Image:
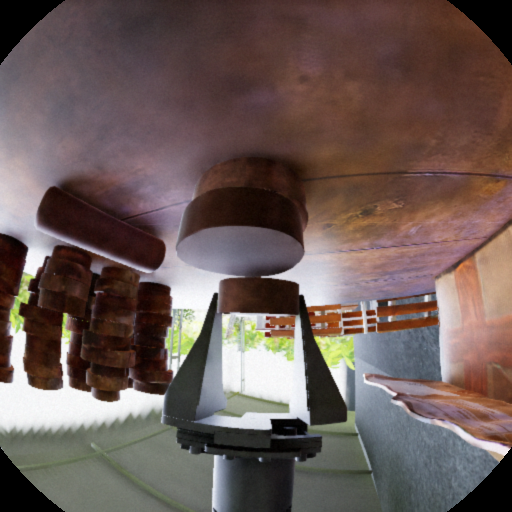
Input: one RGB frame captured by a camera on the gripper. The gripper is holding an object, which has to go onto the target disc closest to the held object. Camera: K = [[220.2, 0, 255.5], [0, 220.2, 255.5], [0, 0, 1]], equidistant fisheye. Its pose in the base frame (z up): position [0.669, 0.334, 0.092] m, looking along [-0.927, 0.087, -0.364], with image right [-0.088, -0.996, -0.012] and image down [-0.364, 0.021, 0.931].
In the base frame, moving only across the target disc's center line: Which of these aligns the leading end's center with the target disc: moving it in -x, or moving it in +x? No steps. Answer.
+x
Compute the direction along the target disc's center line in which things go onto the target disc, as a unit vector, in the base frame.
[0.00, 0.00, -1.00]
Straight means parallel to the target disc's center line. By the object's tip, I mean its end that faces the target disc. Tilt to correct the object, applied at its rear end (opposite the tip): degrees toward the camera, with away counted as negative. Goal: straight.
4.6°
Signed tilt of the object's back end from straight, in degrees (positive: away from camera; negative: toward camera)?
+4.6°
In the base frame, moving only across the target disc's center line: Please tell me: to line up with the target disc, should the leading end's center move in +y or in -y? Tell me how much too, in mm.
+y, 5.3 mm
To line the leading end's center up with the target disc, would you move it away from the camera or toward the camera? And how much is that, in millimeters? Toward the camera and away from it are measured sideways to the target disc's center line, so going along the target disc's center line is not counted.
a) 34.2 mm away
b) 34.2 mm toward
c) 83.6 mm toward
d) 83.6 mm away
b
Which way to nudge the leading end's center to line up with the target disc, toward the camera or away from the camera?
toward
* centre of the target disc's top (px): x=242, y=258
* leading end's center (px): x=258, y=285
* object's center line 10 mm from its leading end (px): x=257, y=301
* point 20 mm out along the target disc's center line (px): x=241, y=298
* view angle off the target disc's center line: 69.4 deg
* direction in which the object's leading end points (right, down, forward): [0.03, -0.96, 0.29]
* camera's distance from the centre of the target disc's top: 10.9 cm
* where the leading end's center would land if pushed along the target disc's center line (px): x=258, y=277
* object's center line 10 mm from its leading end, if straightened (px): x=258, y=301
